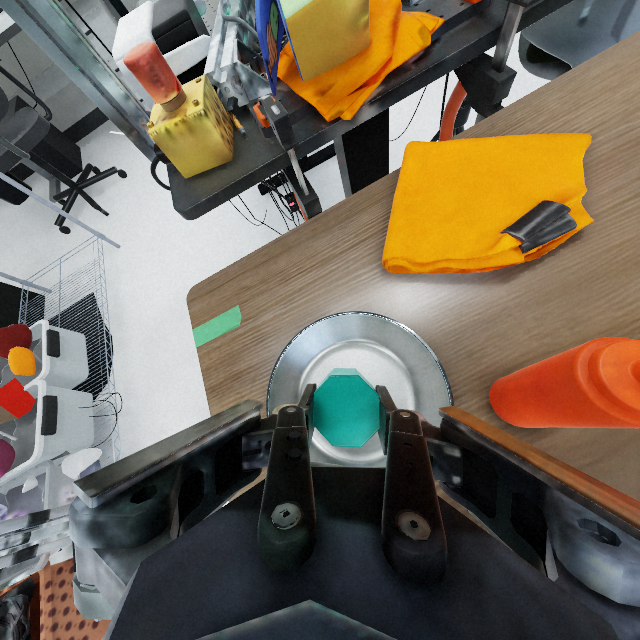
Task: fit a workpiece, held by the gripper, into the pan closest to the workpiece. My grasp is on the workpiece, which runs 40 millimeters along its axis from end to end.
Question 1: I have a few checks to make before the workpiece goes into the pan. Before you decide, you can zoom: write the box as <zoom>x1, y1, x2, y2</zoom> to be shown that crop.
<zoom>220, 230, 540, 550</zoom>
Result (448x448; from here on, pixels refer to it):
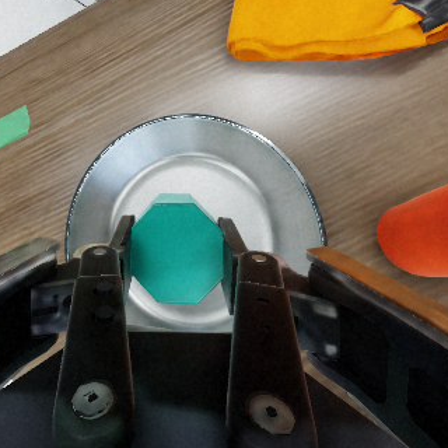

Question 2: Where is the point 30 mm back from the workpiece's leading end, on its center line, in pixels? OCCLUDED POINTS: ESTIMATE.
(176, 246)

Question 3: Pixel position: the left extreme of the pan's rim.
(69, 234)

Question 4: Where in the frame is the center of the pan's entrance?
(183, 233)

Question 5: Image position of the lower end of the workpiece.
(176, 230)

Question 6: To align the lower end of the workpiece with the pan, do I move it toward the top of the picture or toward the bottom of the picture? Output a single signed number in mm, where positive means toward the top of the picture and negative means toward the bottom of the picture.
-1.0

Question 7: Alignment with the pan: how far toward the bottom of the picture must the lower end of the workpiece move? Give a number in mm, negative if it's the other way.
1.0

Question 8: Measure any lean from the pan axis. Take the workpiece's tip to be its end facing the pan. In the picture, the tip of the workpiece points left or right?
left

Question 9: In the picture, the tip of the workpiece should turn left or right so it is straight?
right

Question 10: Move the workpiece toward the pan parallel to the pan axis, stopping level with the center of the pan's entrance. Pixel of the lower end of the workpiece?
(178, 231)

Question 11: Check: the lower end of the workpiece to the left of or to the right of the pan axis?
left

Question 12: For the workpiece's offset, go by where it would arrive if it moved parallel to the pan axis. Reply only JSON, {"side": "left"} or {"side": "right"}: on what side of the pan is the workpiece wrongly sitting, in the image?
{"side": "left"}

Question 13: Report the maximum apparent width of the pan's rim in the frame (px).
268 px

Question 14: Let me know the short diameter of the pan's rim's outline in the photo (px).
248 px

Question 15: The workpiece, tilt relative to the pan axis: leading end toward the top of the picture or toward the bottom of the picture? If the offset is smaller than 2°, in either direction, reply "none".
up

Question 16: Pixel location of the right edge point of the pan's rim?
(319, 232)
